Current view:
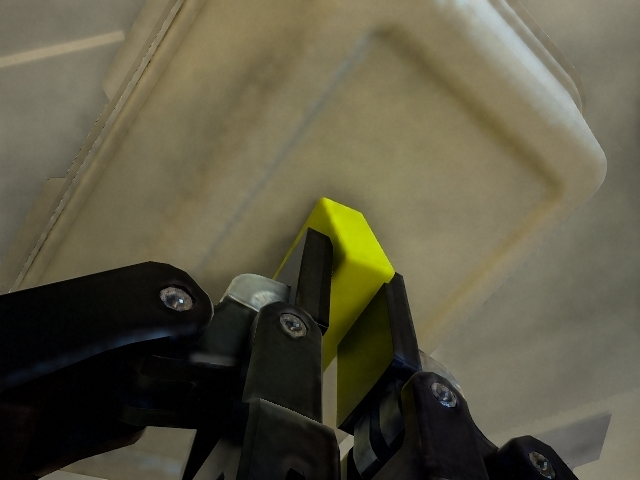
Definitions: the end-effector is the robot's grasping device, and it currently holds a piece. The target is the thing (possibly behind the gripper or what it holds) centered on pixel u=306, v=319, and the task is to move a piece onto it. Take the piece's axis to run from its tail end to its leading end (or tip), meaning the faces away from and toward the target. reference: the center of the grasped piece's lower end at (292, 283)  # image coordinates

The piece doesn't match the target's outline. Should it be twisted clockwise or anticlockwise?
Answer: clockwise

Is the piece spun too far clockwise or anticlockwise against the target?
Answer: anticlockwise

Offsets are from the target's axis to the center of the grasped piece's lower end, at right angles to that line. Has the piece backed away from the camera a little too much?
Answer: No

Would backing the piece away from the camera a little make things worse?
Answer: No

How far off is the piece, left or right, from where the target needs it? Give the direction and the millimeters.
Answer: 0.9 mm left

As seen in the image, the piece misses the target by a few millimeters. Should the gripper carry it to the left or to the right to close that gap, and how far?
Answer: To the right, 0.9 mm
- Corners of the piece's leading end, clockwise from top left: (320, 194), (363, 212), (270, 355), (230, 346)
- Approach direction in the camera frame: [-0.22, -0.53, 0.82]
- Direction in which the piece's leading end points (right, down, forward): [-0.21, -0.54, 0.82]
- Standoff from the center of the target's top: 3.5 mm
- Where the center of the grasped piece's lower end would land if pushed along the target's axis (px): (290, 276)
